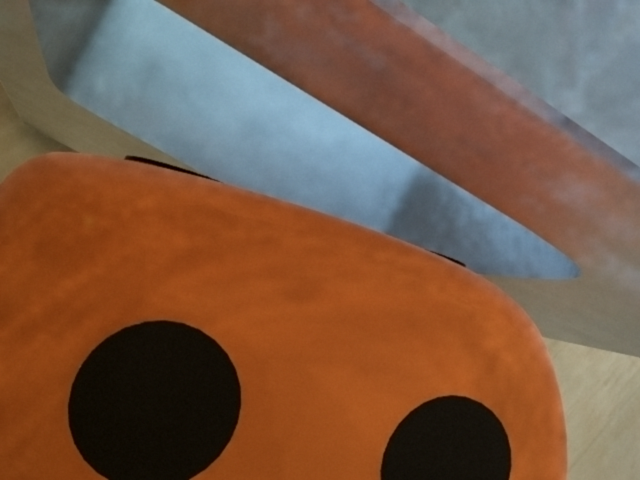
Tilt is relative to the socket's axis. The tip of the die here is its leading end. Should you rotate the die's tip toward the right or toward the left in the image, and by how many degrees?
Toward the right, 10°
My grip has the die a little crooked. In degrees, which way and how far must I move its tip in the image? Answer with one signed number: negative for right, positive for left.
-10°
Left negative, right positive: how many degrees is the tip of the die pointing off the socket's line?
-10°
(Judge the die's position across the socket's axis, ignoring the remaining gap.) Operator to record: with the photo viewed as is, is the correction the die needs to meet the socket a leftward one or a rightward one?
Leftward
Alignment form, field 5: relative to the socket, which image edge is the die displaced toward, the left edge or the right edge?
Right edge
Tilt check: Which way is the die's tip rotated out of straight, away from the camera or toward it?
The tip is rotated 4° toward the camera.
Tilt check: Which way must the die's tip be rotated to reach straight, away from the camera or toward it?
The tip must be rotated 4° away from the camera.
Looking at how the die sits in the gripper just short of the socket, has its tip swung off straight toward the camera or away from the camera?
Its tip has swung 4° toward the camera.
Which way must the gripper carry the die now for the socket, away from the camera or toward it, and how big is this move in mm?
Away from the camera, 5.8 mm.
